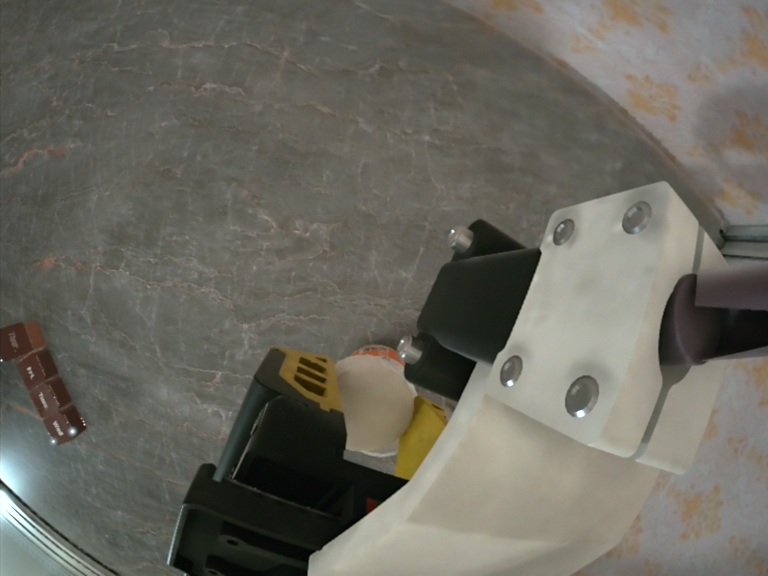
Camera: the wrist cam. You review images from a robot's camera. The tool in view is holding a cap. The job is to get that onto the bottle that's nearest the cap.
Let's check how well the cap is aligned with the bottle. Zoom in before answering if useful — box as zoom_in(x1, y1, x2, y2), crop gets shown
zoom_in(260, 260, 510, 510)
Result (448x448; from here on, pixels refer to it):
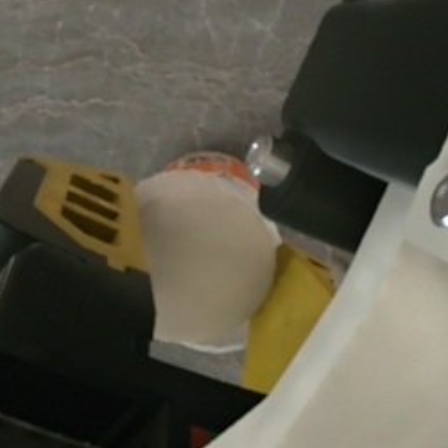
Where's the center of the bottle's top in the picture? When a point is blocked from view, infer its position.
[220, 301]
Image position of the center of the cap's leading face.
[182, 246]
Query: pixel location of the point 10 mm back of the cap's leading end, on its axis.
[188, 263]
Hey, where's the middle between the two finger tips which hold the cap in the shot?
[195, 228]
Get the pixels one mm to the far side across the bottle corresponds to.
3.1
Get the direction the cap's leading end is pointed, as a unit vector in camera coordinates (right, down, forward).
[-0.21, -0.12, 0.97]
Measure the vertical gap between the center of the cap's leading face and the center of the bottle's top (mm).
9 mm
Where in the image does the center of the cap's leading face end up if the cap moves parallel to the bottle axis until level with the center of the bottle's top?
[182, 233]
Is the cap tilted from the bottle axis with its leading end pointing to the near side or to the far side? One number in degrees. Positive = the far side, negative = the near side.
-1
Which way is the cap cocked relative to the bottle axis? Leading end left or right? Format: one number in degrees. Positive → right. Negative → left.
-8
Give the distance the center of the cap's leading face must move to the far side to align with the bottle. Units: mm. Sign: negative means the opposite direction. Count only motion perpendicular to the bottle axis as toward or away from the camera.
22
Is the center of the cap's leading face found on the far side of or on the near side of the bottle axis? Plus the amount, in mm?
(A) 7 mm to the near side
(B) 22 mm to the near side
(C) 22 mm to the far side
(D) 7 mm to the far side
B
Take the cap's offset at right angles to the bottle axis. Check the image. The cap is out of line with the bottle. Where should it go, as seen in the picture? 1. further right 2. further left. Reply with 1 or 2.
1
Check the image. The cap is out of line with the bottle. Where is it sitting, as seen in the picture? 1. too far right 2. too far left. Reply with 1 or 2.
2
